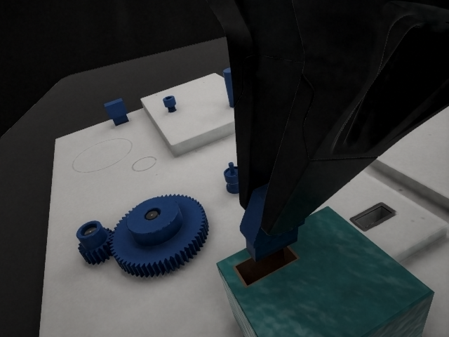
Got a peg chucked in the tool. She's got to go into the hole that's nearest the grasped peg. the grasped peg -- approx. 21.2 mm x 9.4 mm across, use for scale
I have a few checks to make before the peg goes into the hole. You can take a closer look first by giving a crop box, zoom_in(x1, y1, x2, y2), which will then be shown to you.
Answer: zoom_in(210, 190, 340, 320)
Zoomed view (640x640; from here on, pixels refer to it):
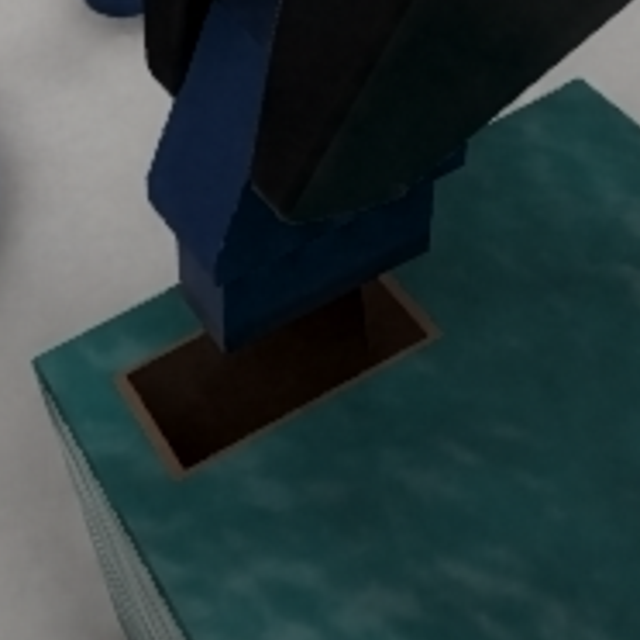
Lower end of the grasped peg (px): [305, 272]
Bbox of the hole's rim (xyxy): [124, 252, 429, 470]
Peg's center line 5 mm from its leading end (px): [306, 227]
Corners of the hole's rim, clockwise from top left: [124, 374], [356, 252], [429, 336], [184, 470]
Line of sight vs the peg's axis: 40°
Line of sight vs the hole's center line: 38°
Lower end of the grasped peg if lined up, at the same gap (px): [259, 274]
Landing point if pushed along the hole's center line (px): [319, 354]

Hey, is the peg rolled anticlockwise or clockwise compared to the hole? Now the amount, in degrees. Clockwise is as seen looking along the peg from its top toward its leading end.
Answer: 3° anticlockwise

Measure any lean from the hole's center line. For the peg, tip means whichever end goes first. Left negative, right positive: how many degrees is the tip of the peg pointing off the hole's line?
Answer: -7°

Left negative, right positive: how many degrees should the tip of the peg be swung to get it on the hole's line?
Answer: 7°

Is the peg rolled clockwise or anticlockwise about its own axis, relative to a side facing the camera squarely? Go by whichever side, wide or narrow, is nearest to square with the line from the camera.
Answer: Anticlockwise

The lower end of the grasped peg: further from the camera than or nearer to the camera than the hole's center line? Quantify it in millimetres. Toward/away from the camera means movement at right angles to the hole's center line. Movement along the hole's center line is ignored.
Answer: 0.5 mm nearer

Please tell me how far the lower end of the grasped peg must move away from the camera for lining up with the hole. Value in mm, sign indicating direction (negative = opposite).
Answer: 0.5
